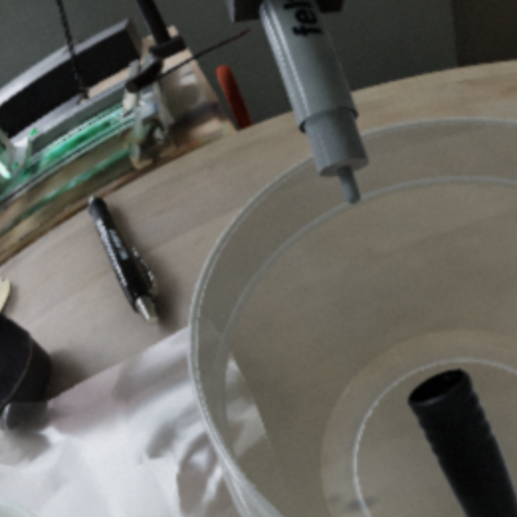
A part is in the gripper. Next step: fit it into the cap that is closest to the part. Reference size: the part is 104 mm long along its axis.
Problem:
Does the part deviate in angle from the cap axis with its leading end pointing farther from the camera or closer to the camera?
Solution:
closer

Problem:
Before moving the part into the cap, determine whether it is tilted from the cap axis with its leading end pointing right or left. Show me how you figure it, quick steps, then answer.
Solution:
Leading end at [355, 204]
30 mm back along its center line: [309, 66]
If it were straight, that would be at [270, 76]
The difference has a component of 39.2 px right
At about 5.31 px/mm, that's 39.2 / 5.31 = 7.4 mm
Its back end leans asin(7.4 / 30) = 14° that way, so its leading end points left
Answer: left

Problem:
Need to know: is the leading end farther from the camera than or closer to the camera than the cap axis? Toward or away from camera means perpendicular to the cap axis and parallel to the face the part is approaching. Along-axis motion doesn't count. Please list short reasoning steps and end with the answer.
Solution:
Leading end at [355, 204], cap at [436, 385]
Gap along the axis ≈ 35.1 mm
Pushed straight in, it lands at [446, 372]
Its miss has a component of 7.4 px farther from the camera
Scale that way ≈ 1.72 px/mm
Offset = 7.4 / 1.72 = 4.3 mm
Answer: farther
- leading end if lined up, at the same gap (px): [339, 209]
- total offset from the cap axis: 5.1 mm
